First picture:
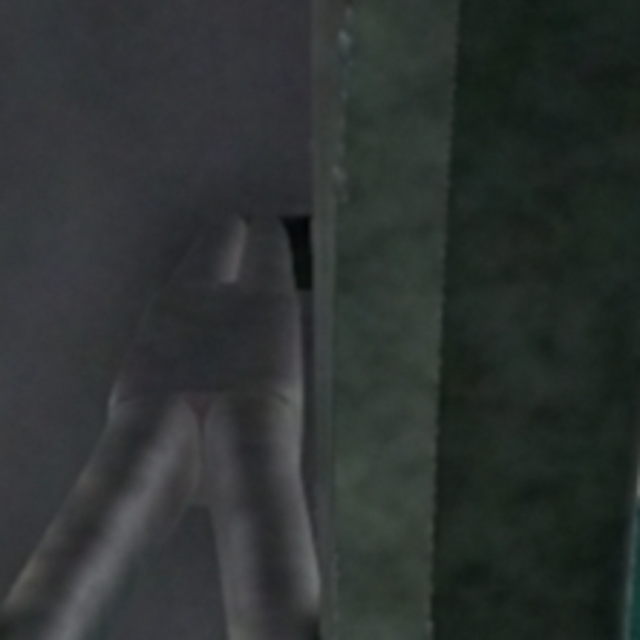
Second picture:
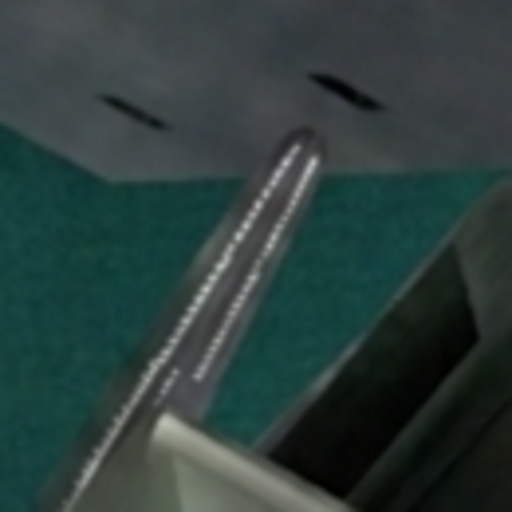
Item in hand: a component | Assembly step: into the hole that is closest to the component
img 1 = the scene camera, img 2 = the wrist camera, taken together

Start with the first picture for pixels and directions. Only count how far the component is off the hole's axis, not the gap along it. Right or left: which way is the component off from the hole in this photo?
It's off to the left.
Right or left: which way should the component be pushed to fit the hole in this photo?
It should be pushed to the right.
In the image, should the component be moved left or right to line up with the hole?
Right
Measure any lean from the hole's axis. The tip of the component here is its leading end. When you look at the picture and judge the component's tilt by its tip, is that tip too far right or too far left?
The tip is too far right.
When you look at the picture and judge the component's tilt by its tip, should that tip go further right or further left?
The tip should go further left.
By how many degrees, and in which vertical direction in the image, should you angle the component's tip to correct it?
10° down
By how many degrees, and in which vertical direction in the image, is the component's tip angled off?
10° up
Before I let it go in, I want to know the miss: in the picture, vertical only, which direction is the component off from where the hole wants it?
Up
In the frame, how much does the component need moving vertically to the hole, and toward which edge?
1.5 mm, toward the bottom edge
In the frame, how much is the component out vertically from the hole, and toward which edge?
1.5 mm, toward the top edge
